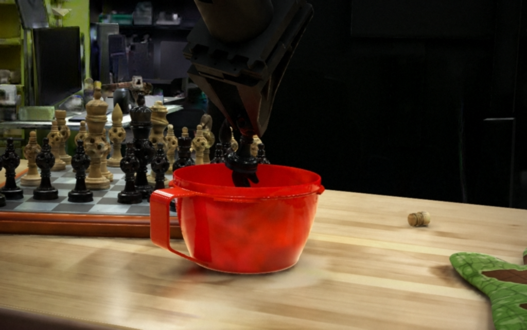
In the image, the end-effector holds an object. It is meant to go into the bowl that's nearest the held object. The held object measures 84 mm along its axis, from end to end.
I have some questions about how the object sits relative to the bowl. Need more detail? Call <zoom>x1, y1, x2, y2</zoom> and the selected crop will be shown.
<zoom>60, 60, 330, 330</zoom>
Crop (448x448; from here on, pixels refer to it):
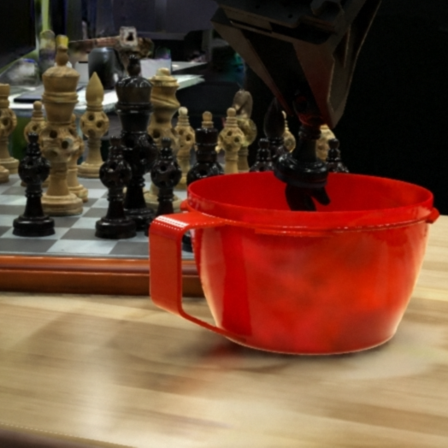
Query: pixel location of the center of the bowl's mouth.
[310, 190]
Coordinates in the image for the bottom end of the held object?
[300, 178]
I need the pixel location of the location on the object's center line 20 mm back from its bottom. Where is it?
[307, 145]
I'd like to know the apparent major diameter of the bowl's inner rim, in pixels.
240
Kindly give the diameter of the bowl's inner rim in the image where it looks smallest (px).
40
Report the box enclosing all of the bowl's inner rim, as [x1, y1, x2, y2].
[190, 171, 430, 212]
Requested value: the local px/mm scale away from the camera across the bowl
0.3
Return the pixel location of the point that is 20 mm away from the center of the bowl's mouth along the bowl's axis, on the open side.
[311, 155]
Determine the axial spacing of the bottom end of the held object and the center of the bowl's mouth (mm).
6.2
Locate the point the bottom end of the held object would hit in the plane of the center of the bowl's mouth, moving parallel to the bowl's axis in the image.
[300, 189]
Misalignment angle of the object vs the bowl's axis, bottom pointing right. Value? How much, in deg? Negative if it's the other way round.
-9
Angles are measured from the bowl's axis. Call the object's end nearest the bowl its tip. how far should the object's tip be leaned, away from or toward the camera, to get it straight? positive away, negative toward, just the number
-11°
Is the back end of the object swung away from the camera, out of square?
No
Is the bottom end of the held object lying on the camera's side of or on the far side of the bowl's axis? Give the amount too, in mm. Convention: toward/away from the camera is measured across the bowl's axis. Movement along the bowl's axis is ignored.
Hard to tell from this view: probably between 8.0 mm to the camera's side and 6.0 mm to the far side. I'd look again from closer, or from another side.
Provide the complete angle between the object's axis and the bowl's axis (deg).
14
